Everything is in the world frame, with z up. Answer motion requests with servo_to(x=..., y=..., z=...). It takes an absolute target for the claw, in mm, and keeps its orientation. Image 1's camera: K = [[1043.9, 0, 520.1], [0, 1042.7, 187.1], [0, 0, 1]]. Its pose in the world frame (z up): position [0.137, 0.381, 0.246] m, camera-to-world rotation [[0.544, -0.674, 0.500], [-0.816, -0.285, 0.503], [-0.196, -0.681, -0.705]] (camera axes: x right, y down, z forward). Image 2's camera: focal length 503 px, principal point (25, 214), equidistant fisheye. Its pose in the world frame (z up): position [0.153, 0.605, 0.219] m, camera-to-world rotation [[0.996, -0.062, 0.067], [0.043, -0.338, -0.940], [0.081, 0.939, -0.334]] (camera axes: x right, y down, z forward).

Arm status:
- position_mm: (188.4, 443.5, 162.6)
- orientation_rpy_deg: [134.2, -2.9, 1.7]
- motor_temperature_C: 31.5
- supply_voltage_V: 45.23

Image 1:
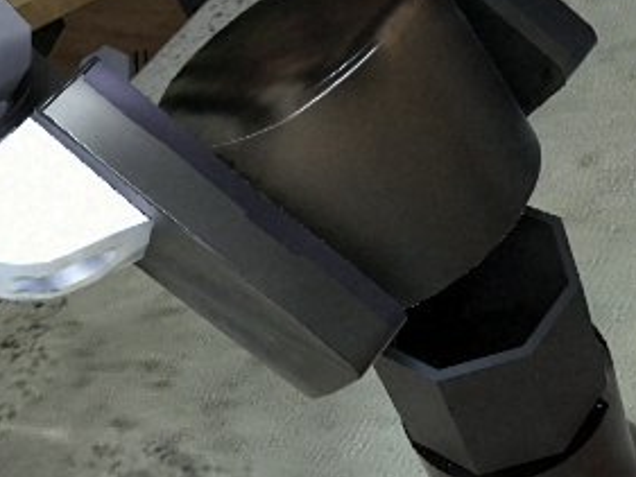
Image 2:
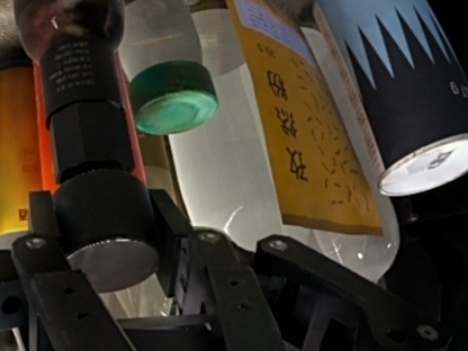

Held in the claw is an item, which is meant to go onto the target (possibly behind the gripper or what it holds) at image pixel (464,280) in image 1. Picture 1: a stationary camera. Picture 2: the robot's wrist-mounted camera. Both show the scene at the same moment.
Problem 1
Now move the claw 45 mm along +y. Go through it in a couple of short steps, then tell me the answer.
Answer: Now at (188.4, 443.5, 162.6)
Move by (0.0, 45.0, 0.0)
x: 188.4 + 0.0 = 188.4
y: 443.5 + 45.0 = 488.5
z: 162.6 + 0.0 = 162.6
Final answer: servo_to(x=188.4, y=488.5, z=162.6)

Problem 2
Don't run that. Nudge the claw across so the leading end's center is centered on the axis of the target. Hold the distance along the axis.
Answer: servo_to(x=189.3, y=439.8, z=162.6)
